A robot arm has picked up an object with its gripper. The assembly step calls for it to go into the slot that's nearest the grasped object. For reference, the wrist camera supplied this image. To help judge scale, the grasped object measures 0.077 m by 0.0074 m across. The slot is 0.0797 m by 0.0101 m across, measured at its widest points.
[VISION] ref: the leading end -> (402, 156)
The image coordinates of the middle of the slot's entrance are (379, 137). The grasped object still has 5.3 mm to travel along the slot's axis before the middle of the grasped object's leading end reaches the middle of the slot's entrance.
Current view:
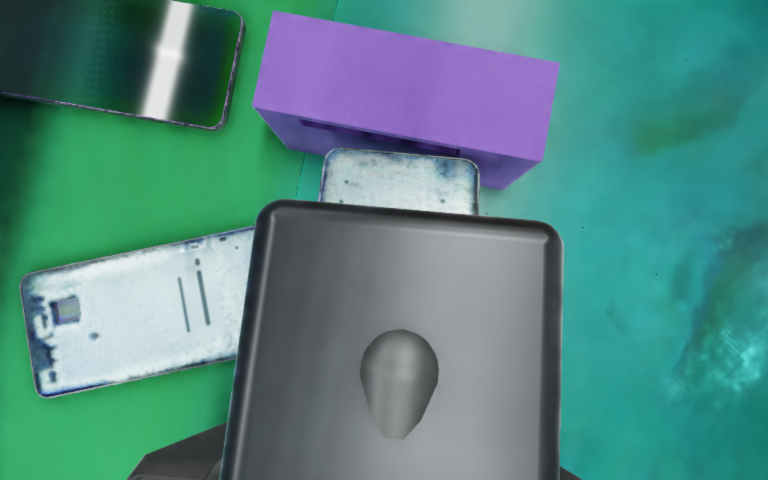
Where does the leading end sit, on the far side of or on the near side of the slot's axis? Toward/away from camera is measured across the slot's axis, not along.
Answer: Far side
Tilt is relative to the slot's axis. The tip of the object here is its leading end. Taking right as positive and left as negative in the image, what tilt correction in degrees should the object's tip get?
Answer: 5°
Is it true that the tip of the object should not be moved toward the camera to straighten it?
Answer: No
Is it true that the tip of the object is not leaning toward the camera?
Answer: Yes
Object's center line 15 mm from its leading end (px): (400, 182)
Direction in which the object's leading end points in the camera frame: [0.09, -0.94, 0.33]
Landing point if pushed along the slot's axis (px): (404, 145)
